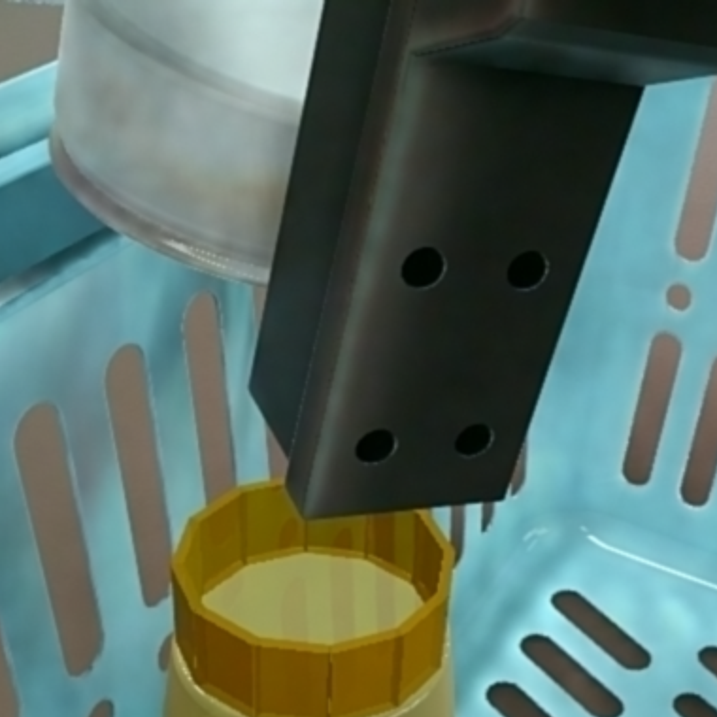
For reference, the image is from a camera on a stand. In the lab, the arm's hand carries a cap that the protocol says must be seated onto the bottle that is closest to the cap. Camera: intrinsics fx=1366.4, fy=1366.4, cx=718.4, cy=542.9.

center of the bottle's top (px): [317, 557]
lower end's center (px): [269, 189]
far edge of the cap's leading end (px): [273, 107]
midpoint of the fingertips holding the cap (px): [261, 298]
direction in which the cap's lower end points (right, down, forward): [-0.36, 0.75, 0.55]
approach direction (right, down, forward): [-0.20, 0.76, 0.62]
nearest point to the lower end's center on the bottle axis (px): [327, 189]
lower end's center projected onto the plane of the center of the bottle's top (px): [270, 563]
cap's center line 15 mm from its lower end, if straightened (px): [269, 38]

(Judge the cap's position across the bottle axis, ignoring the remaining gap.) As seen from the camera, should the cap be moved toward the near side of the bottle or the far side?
far

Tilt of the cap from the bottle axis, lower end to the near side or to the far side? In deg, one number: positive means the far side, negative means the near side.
-0.5

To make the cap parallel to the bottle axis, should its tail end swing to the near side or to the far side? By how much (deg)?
near side, 0.5°

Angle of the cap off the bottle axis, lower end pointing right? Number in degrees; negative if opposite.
-9.6

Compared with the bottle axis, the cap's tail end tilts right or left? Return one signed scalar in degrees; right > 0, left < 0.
9.6
